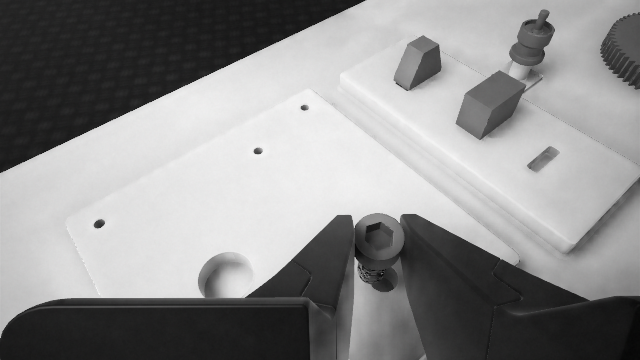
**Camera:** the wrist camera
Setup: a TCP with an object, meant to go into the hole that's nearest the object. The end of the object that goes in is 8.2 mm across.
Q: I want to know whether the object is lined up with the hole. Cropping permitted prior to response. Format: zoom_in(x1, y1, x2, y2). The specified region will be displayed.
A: zoom_in(290, 180, 420, 310)
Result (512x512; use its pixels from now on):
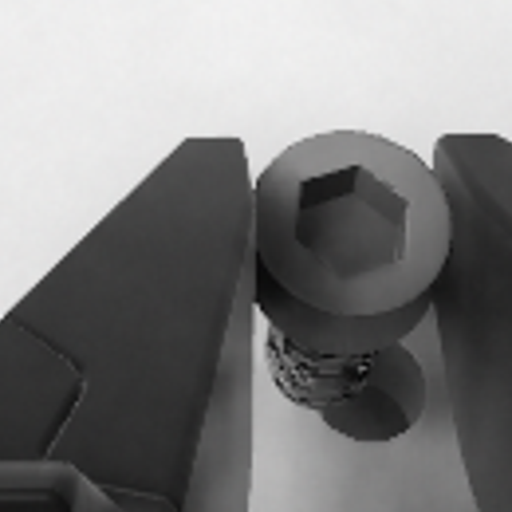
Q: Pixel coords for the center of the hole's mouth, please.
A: [368, 385]
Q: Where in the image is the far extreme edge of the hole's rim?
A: [377, 334]
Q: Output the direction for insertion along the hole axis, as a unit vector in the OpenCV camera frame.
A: [0.03, 0.61, 0.79]
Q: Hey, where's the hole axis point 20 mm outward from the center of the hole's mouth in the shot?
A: [396, 262]
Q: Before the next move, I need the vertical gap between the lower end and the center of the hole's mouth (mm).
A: 1.9 mm
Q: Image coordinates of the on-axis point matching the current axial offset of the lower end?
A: [370, 375]
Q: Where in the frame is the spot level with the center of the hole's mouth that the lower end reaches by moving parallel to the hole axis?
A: [316, 367]
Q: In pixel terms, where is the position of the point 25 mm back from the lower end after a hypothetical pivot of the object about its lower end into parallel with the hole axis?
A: [345, 192]
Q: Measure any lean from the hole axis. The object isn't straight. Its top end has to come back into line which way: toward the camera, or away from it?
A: away
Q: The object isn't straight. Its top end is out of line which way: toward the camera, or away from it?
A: toward
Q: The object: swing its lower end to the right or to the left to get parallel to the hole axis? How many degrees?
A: Right, 2 degrees
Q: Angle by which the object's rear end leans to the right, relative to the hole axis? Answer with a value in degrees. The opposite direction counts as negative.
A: 2
